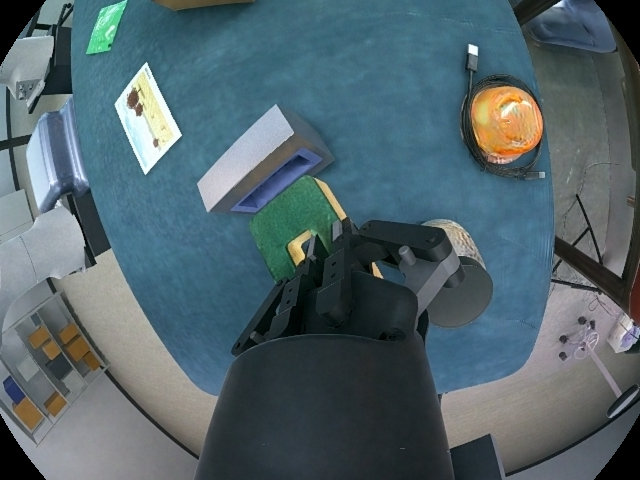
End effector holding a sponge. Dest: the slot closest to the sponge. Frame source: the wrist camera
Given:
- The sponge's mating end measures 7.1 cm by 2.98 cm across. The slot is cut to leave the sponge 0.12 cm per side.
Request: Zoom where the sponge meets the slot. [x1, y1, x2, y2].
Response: [170, 90, 350, 270]
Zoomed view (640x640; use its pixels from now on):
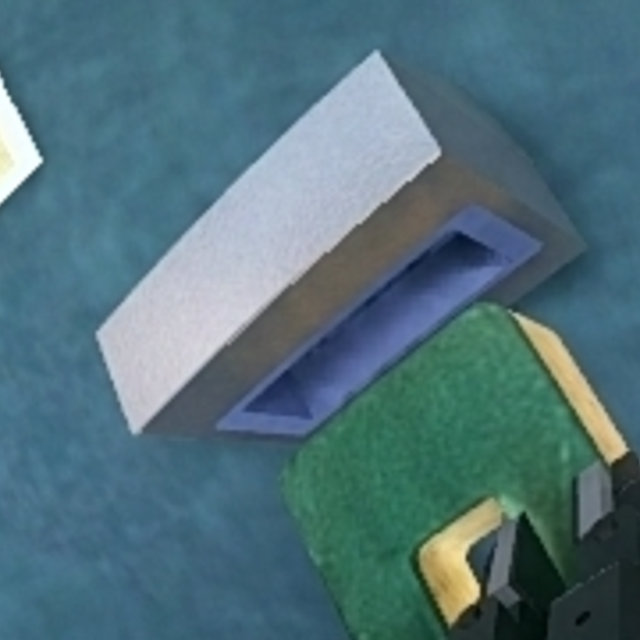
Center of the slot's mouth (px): x=375, y=334
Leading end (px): x=406, y=391
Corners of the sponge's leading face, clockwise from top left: x=276, y=462, x=480, y=293, x=536, y=323, x=347, y=470
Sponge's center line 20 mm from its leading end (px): x=443, y=460
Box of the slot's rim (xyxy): [239, 228, 515, 419]
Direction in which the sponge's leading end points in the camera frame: [-0.48, -0.85, 0.22]
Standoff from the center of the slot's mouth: 20.0 mm
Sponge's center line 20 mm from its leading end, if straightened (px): x=443, y=461
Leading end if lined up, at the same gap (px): x=409, y=398
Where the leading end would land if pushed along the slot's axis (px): x=371, y=325
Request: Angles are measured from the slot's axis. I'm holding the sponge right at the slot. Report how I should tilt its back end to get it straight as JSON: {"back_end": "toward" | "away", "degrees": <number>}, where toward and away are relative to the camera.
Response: {"back_end": "away", "degrees": 3}
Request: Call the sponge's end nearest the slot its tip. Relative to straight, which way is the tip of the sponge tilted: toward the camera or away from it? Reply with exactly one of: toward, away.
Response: away
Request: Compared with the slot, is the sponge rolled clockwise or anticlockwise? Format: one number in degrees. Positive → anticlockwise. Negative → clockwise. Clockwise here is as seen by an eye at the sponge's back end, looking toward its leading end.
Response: -2
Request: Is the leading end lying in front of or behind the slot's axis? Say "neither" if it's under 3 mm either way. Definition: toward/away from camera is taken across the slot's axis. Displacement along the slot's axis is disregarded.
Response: In front
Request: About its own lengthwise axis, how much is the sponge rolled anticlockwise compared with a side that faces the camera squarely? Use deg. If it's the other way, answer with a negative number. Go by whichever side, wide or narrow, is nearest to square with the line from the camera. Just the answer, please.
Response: 24
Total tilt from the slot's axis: 3°
